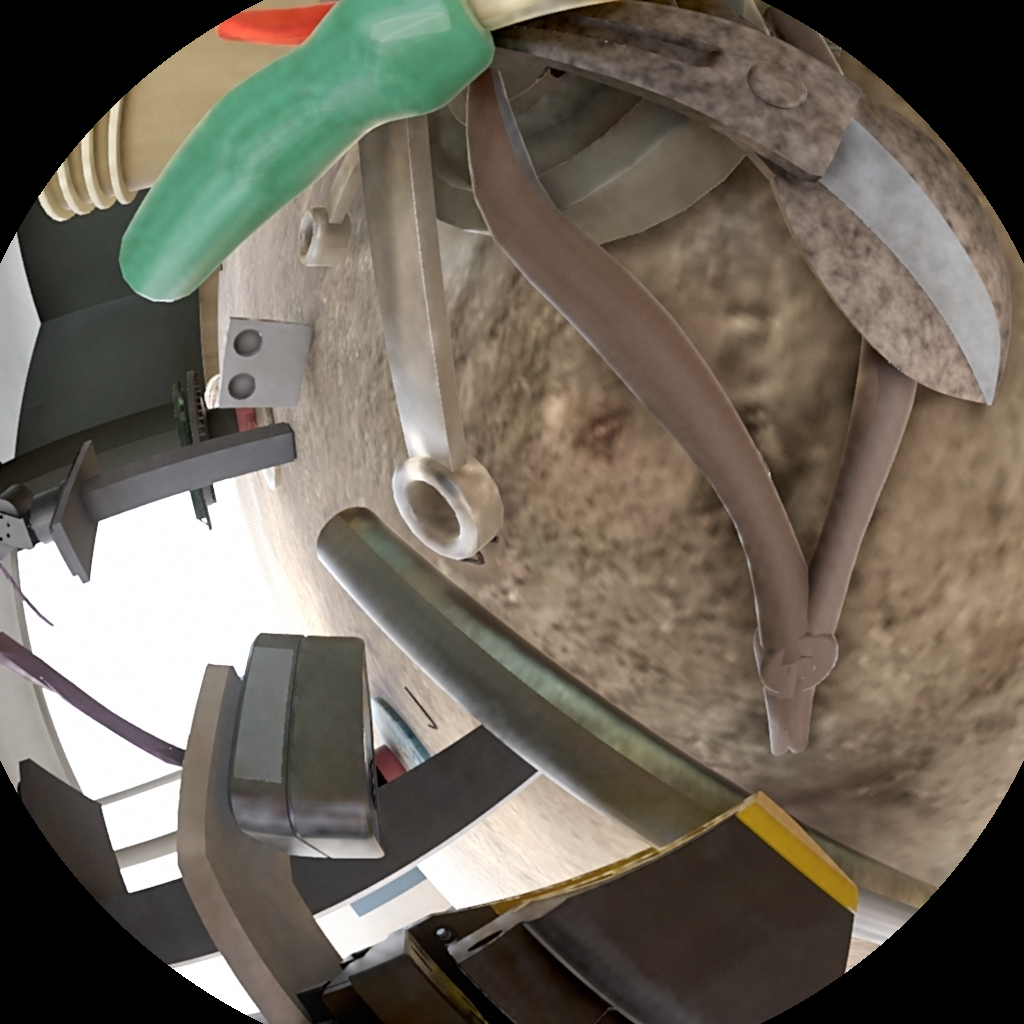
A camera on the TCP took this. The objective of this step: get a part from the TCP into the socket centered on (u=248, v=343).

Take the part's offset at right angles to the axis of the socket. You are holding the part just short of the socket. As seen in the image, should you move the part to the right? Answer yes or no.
Yes

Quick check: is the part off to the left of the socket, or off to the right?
It's off to the left.

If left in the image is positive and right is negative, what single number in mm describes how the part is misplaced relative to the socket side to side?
+7.4 mm

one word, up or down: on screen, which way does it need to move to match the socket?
up

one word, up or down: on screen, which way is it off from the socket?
down

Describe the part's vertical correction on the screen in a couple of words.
Move it up

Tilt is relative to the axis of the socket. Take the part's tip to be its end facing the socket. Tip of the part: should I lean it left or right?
Right.

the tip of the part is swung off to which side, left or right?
left
